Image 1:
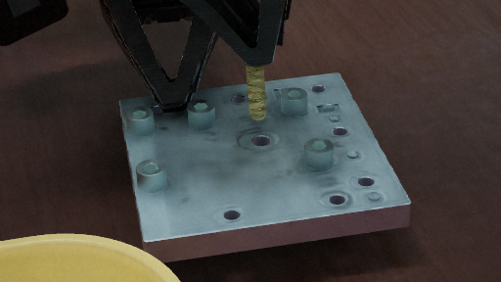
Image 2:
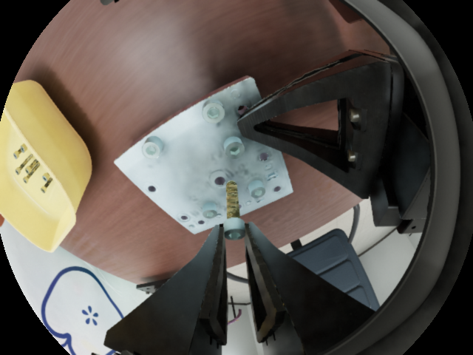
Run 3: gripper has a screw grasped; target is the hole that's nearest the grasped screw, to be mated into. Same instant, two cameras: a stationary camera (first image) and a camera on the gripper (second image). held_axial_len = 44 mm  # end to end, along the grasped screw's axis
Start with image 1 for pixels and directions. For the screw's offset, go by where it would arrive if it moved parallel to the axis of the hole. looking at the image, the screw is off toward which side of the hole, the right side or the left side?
the left side
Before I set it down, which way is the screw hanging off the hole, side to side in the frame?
Left
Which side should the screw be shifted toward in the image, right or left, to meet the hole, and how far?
Right, 1 mm
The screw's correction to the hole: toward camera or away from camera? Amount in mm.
Toward camera, 8 mm.
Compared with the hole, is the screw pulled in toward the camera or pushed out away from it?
Pushed out
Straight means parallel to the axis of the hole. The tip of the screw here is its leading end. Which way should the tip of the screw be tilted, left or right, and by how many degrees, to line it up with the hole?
Left, 2 degrees
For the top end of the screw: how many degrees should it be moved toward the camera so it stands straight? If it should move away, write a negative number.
-6°
